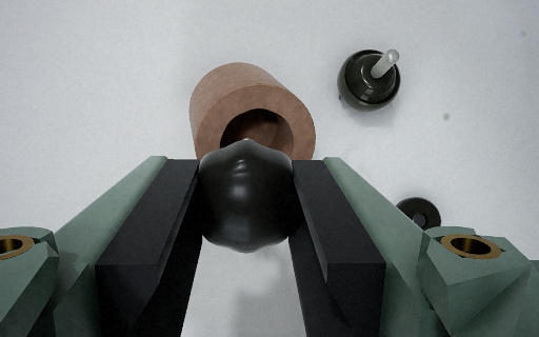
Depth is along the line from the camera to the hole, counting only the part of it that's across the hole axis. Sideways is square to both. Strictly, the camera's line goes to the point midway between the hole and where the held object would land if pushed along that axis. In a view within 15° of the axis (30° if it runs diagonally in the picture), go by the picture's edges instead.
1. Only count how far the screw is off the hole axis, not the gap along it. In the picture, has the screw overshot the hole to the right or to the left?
It has overshot to the left.
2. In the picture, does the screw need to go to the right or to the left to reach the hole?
It needs to go to the right.
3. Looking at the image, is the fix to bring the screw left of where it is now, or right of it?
The fix is to bring it right.
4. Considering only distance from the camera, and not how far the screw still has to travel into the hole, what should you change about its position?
Move it farther from the camera
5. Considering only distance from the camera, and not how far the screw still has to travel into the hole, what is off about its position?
It is too close to the camera
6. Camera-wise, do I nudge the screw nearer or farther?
farther
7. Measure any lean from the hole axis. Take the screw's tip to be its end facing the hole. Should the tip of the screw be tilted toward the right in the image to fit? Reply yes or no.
no
